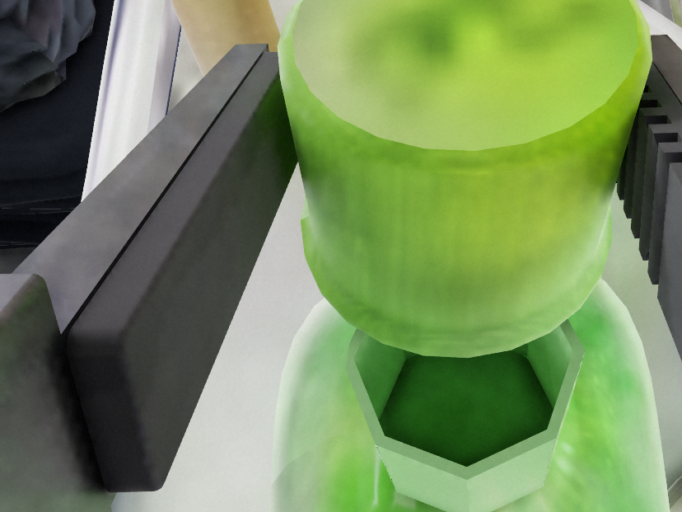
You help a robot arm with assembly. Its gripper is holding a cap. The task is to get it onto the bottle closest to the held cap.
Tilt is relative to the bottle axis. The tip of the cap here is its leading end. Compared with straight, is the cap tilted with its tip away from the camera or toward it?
It's tilted with its tip toward the camera.
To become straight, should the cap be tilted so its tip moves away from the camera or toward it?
It should be tilted so its tip moves away from the camera.
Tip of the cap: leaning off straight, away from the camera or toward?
Toward
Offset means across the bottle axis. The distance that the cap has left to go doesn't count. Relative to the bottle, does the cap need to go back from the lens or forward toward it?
Forward toward the lens, 12.1 mm.
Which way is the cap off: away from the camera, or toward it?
away
